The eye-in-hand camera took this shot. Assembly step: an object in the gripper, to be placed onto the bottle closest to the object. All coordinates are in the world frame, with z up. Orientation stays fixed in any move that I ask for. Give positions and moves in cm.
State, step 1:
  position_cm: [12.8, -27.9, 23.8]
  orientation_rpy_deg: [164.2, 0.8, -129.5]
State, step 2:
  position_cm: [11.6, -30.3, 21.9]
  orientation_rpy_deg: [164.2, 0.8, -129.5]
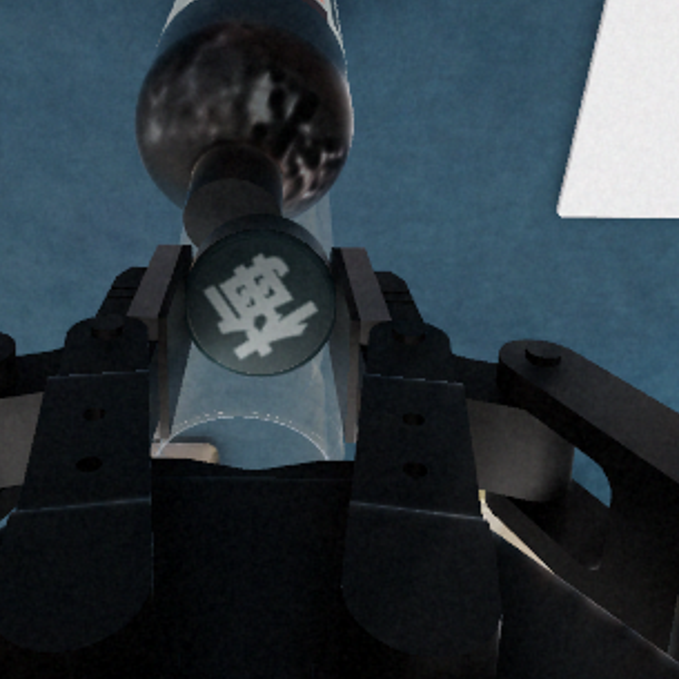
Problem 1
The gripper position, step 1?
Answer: [12.8, -27.9, 23.8]

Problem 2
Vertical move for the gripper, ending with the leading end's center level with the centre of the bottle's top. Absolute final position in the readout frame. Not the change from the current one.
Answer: [11.6, -30.3, 19.1]
